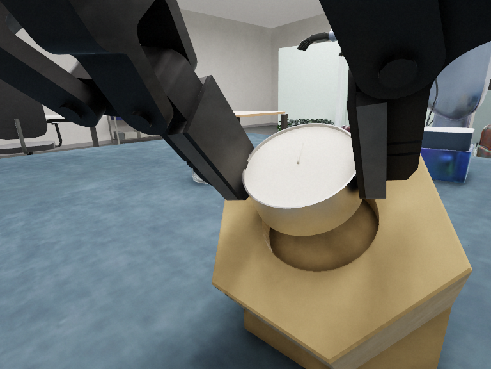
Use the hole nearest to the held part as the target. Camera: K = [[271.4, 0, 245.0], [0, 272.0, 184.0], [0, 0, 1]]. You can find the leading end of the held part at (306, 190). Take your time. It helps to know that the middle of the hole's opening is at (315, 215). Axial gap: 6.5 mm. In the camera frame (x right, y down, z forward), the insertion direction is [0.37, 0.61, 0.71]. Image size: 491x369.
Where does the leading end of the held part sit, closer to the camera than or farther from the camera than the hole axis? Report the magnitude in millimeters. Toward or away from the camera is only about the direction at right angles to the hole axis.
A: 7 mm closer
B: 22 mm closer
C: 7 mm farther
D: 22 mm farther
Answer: C
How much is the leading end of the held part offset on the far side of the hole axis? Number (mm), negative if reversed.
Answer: 7
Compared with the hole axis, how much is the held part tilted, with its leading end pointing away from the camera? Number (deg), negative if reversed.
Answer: -3.6
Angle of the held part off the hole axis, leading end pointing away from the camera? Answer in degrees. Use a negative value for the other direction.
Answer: -3.6
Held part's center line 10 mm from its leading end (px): (300, 171)
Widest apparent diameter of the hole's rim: 118 px
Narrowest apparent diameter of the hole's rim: 99 px
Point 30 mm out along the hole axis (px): (296, 159)
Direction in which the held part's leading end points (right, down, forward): [0.36, 0.66, 0.67]
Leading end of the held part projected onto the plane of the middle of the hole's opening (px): (310, 200)
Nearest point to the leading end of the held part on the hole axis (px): (312, 205)
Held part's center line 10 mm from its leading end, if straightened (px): (300, 172)
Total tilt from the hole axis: 3.8 degrees
